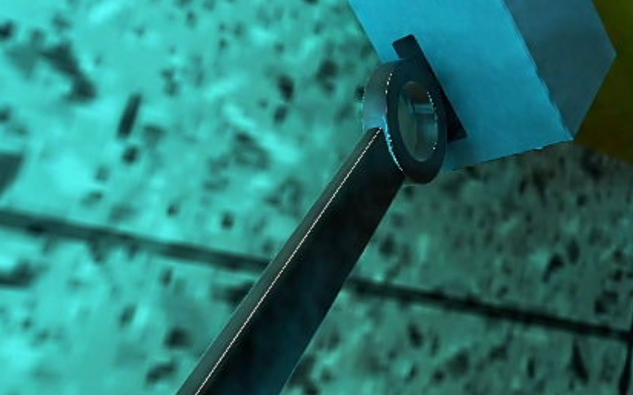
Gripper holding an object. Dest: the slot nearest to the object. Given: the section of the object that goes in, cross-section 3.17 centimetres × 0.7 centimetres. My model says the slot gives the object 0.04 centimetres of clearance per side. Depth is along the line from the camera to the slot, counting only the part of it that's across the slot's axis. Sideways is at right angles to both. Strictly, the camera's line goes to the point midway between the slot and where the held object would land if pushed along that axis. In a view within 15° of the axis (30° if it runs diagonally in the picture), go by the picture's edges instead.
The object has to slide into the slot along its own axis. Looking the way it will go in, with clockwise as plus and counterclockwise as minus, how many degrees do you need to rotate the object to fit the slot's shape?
-11°
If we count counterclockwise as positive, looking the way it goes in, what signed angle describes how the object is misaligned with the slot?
-11°
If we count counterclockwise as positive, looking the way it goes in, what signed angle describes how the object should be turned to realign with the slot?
11°
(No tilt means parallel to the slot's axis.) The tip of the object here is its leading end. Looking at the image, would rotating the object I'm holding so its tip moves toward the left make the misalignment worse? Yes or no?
Yes
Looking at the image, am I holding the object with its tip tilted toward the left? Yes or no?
Yes
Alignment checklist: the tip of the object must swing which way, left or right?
right
